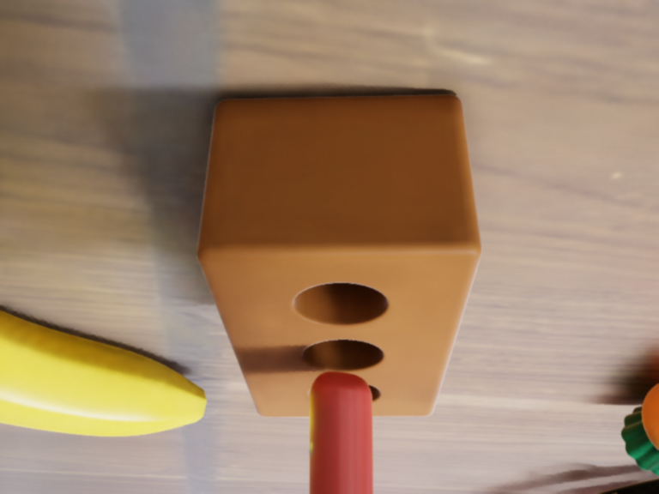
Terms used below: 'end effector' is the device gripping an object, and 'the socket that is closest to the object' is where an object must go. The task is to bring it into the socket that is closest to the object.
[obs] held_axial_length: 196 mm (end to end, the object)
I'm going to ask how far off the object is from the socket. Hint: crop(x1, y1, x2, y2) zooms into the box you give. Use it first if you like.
crop(200, 264, 430, 494)
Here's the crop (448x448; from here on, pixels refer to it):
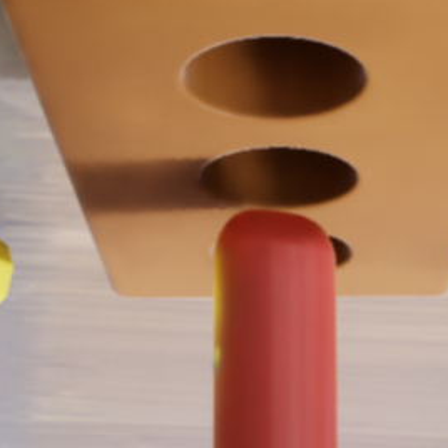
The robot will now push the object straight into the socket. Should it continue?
Not yet. Tilt the object's tail end 4.6 deg to the right and 5.7 deg toward the viewer, pivoting on its leading end. Then slide it straight in.
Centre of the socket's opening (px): (278, 179)
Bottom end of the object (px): (274, 214)
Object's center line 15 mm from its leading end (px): (265, 335)
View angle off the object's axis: 74.3 deg
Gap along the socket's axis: 4.5 mm
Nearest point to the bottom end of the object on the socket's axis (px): (278, 213)
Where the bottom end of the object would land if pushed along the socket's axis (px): (274, 180)
